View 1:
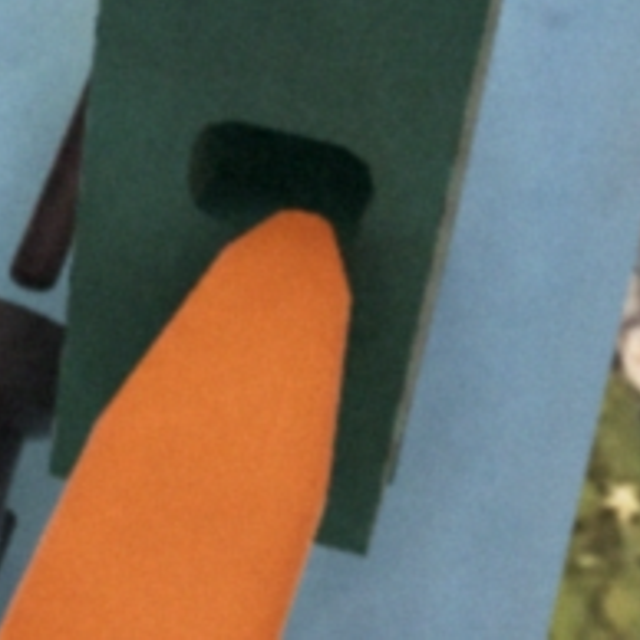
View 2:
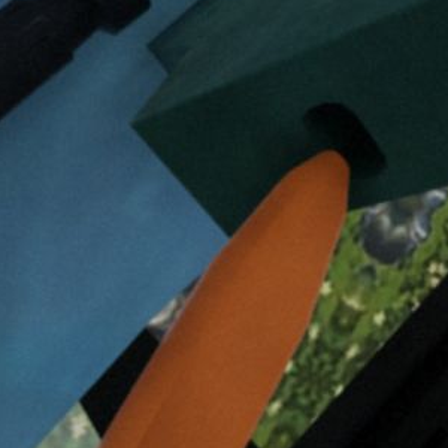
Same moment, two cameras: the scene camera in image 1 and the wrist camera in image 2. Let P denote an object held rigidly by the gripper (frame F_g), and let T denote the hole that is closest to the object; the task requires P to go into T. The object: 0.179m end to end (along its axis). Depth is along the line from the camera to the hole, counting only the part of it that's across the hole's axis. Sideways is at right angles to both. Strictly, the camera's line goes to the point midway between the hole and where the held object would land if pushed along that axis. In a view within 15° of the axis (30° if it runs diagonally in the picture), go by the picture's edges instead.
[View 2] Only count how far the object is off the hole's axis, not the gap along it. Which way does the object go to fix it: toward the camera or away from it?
Toward the camera, 4.9 mm.
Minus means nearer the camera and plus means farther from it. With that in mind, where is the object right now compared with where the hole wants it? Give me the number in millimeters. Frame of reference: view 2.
+4.9 mm
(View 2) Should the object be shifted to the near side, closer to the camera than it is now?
Yes
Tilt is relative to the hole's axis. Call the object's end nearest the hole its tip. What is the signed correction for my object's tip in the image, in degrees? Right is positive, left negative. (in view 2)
-3.2°
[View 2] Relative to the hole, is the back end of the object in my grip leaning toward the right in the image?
No
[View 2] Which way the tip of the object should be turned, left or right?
It should be turned to the left.
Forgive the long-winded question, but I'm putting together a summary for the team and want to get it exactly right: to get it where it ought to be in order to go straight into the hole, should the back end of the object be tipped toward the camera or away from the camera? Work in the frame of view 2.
Toward
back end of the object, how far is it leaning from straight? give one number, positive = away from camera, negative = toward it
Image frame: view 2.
+4.5°
